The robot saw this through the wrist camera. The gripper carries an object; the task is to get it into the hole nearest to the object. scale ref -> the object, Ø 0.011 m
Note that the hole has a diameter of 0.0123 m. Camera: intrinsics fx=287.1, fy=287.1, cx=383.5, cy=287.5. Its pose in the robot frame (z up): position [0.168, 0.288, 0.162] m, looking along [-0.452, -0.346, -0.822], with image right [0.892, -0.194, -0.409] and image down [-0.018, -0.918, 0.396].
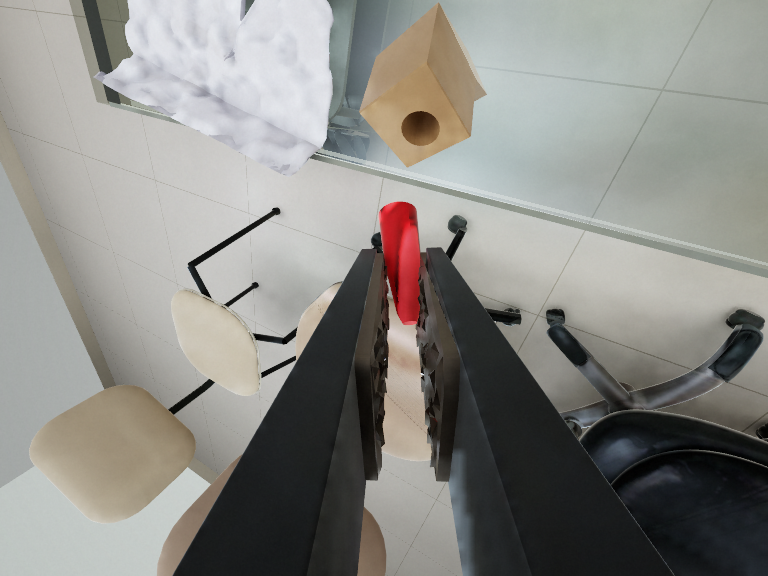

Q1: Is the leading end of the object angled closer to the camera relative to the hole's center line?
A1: no
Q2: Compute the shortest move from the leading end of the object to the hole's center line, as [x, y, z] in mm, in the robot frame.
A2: [2.6, 0.5, 0.5]
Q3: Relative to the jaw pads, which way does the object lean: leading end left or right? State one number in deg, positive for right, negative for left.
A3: -5
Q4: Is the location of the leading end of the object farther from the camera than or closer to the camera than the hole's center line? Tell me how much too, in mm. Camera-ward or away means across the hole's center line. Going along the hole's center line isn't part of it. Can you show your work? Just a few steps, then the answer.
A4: Leading end at [397, 214], hole at [420, 129]
Gap along the axis ≈ 32.6 mm
Pushed straight in, it lands at [413, 133]
Its miss has a component of 5.2 px farther from the camera
Scale that way ≈ 2.75 px/mm
Offset = 5.2 / 2.75 = 1.9 mm
Answer: farther, 1.9 mm
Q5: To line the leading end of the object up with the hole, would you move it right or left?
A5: right
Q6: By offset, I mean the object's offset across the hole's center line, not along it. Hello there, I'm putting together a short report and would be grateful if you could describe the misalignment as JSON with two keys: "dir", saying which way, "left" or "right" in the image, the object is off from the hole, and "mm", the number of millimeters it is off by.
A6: {"dir": "left", "mm": 1.9}
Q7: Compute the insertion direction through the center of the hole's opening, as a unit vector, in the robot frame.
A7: [0.00, 0.67, -0.74]
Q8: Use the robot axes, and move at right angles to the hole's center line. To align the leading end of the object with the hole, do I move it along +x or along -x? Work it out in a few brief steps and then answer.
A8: Move right ≈ 1.9 mm, along [0.88, -0.36, -0.32]
Move farther from the camera ≈ -1.9 mm, along [-0.48, -0.65, -0.59]
x: 1.9 × 0.88 + -1.9 × -0.48 = 2.6 mm
Answer: +x
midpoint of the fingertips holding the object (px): [401, 293]
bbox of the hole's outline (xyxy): [401, 111, 439, 145]
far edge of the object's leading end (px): [395, 226]
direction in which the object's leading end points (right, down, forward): [-0.07, -0.91, 0.40]
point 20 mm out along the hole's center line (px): [411, 177]
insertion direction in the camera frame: [0.18, -0.91, 0.38]
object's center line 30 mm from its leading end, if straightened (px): [378, 313]
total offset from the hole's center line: 2.7 mm
